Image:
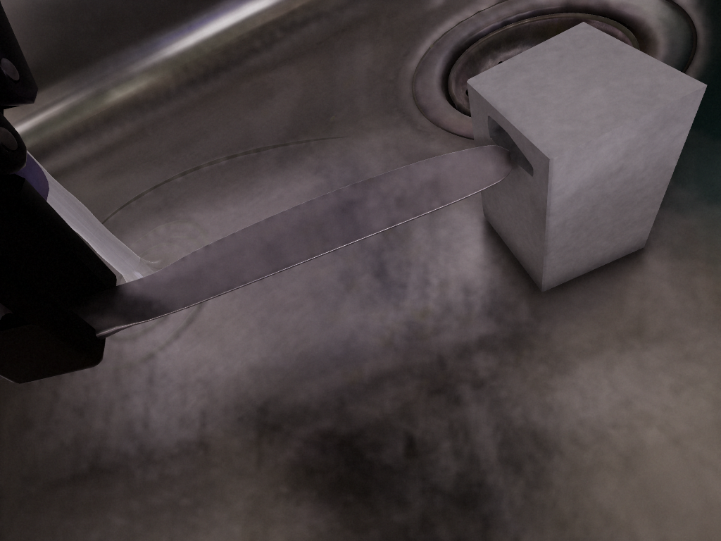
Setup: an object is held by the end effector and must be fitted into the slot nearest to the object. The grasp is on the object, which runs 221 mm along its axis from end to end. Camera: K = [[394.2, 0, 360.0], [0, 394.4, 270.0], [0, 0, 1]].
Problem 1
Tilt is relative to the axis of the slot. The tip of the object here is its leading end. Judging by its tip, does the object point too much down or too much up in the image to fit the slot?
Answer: down

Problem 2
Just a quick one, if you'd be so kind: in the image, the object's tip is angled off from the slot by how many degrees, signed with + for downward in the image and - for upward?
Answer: +4°
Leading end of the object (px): [511, 154]

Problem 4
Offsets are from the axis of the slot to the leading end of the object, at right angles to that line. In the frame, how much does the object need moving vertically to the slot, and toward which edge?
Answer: 2 mm, toward the top edge
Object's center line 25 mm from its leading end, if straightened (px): [410, 202]

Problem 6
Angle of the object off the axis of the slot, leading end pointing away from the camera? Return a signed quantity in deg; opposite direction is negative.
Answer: -1
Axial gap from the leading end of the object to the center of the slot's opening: 0 mm
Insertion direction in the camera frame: [0.90, -0.42, -0.08]
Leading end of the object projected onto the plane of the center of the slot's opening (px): [513, 153]
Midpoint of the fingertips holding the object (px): [74, 328]
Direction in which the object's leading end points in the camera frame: [0.93, -0.35, -0.10]
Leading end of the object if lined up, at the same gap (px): [507, 147]

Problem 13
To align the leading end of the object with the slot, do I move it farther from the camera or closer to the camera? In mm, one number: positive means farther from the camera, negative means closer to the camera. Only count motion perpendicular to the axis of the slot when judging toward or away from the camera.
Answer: +1
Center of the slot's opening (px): [509, 146]
